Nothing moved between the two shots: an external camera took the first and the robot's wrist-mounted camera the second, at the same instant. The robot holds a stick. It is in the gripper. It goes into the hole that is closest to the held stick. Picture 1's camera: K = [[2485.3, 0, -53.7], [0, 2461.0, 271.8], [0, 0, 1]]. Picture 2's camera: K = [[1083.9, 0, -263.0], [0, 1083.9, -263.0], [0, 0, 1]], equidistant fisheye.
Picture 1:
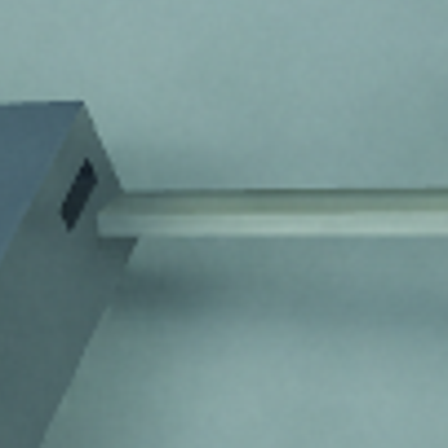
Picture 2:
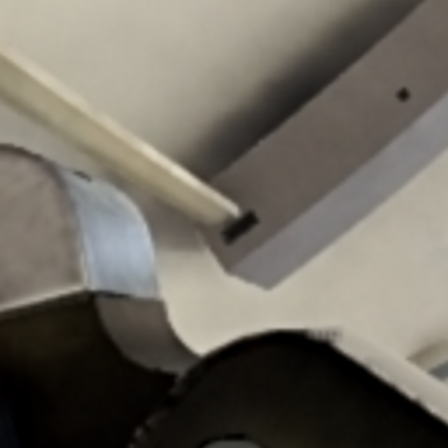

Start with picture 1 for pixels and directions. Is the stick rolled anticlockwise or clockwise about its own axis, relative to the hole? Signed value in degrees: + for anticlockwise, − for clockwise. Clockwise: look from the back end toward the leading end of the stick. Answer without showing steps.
-21
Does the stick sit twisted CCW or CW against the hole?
It sits twisted 21° CW.
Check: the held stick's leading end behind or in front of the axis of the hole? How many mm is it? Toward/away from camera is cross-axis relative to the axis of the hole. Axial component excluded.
3 mm behind
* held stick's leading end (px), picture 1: (111, 213)
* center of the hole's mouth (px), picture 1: (78, 194)
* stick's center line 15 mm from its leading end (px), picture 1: (254, 213)
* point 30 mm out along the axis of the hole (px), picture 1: (375, 189)
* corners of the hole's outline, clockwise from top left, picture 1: (87, 155), (97, 179), (70, 234), (59, 210)
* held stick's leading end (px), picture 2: (222, 216)
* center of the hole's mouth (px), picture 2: (239, 227)
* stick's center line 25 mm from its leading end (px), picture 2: (190, 194)
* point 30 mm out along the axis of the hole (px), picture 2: (200, 204)
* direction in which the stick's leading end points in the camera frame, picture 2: [0.60, 0.52, 0.61]
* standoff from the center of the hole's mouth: 2 mm
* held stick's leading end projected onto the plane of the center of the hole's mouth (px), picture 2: (224, 217)
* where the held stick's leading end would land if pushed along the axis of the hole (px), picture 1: (95, 213)
